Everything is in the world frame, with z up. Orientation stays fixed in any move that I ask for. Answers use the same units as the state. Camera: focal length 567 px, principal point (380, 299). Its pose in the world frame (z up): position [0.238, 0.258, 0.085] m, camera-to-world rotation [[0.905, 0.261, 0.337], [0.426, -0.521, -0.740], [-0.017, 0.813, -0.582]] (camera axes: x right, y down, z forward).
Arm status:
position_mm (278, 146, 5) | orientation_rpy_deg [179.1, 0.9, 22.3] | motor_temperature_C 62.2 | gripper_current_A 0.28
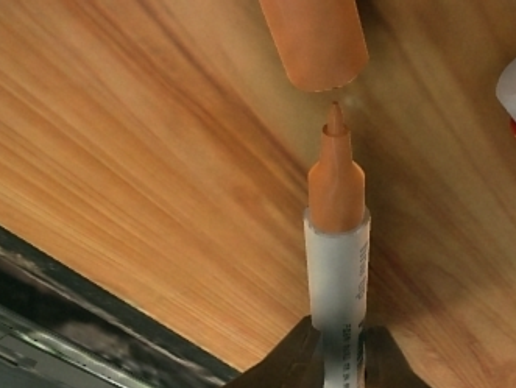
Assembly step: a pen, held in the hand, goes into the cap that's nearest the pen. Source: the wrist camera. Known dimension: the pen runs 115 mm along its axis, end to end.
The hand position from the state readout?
(278, 146, 5)
